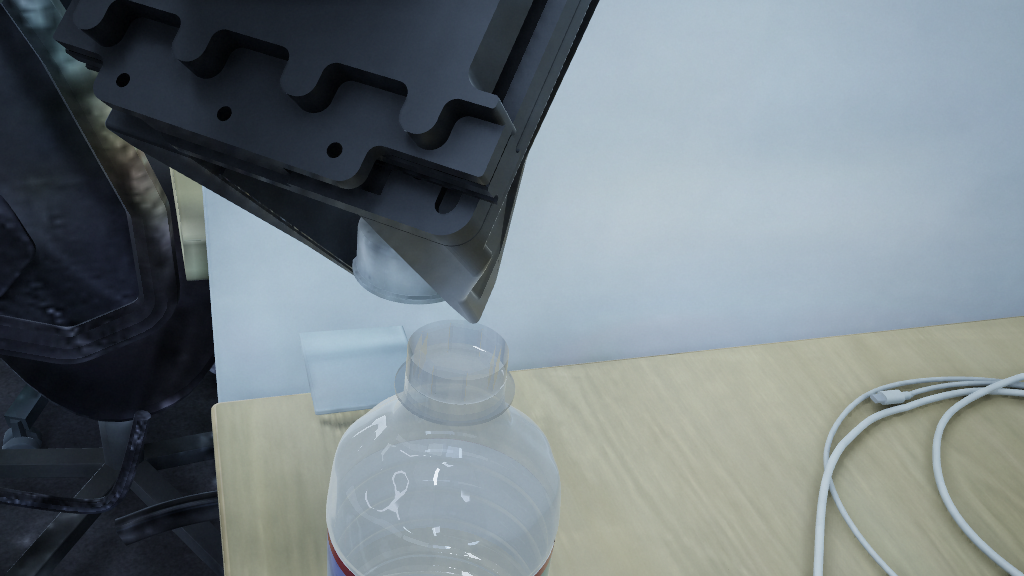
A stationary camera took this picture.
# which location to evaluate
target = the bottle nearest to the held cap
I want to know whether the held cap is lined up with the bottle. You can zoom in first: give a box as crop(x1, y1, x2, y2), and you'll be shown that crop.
crop(190, 150, 510, 470)
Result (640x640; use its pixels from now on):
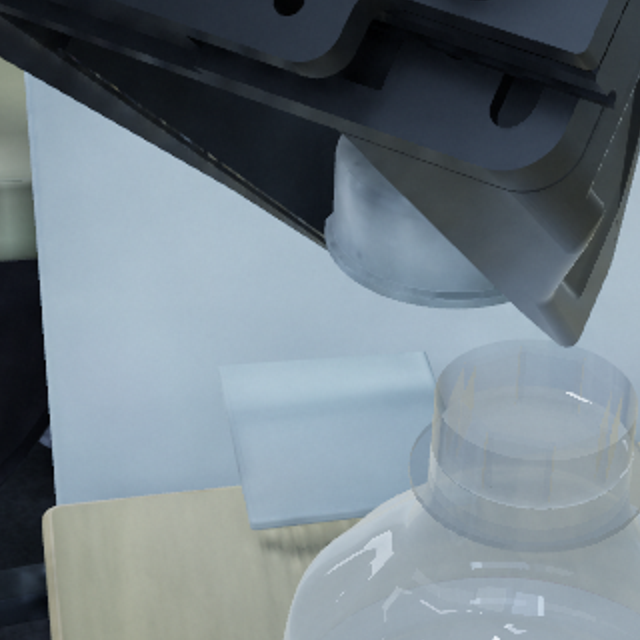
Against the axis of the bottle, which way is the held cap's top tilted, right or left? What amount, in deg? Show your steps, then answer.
Leading end at [450, 237]
10 mm back along its center line: [453, 164]
If it were straight, that would be at [454, 162]
The difference has a component of 0.7 px left
At about 8.88 px/mm, that's 0.7 / 8.88 = 0.1 mm
Its top leans asin(0.1 / 10) = 1° that way, so its leading end points right
Answer: left, 1°
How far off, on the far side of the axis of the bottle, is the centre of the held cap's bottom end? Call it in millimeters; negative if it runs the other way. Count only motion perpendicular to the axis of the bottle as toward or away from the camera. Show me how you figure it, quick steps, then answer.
Leading end at [450, 237], bottle at [537, 395]
Gap along the axis ≈ 23.1 mm
Pushed straight on, it lands at [441, 397]
Its miss has a component of 8.7 px closer to the camera
Scale that way ≈ 4.85 px/mm
Offset = 8.7 / 4.85 = 1.8 mm
Answer: -1.8
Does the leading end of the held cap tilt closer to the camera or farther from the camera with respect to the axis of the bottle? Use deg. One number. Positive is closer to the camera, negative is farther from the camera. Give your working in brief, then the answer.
If it were straight, the held cap would be seen about 58° from end-on
It's seen about 56° from end-on
Its top leans 58 - 56 = 2° closer to the camera, so its leading end points farther from the camera
Answer: -2
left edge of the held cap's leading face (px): [325, 229]
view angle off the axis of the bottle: 54°
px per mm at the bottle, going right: 8.1
